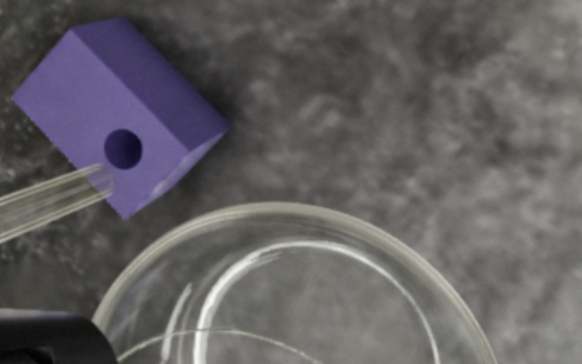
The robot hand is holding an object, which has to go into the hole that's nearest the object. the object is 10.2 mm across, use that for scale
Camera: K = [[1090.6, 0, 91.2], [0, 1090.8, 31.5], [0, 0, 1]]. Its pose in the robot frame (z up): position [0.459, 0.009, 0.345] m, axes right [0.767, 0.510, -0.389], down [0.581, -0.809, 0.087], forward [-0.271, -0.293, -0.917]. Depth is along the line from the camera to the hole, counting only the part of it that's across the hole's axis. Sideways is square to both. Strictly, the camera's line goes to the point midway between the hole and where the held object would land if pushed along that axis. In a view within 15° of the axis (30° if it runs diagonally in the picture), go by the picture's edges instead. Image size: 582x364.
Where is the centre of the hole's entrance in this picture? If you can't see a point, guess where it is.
x=123, y=149

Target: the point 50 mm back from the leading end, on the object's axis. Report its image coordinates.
x=19, y=212

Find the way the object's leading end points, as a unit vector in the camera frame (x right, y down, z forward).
[0.40, -0.03, 0.92]

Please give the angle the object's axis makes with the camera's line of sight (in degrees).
25°

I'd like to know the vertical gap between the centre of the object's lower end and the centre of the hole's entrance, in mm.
9 mm

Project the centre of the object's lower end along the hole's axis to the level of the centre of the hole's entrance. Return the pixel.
x=111, y=174

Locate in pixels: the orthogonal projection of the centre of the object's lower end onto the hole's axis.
x=112, y=154

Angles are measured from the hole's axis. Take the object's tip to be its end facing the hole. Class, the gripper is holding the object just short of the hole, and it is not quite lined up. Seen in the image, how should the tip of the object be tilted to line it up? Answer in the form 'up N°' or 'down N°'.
up 3°

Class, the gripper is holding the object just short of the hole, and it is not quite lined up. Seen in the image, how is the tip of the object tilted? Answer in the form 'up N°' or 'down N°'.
down 3°

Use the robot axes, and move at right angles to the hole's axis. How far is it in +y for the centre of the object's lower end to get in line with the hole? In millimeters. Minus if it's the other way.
9

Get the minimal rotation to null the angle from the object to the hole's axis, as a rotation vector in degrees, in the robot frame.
[2, 2, 0]

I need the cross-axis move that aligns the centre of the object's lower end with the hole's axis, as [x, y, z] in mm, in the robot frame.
[-1.2, 8.7, 0.0]

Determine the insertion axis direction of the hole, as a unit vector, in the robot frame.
[0.00, 0.00, -1.00]

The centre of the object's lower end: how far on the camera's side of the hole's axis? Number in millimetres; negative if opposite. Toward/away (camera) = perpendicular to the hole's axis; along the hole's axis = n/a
-7

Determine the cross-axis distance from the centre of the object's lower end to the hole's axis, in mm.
9 mm
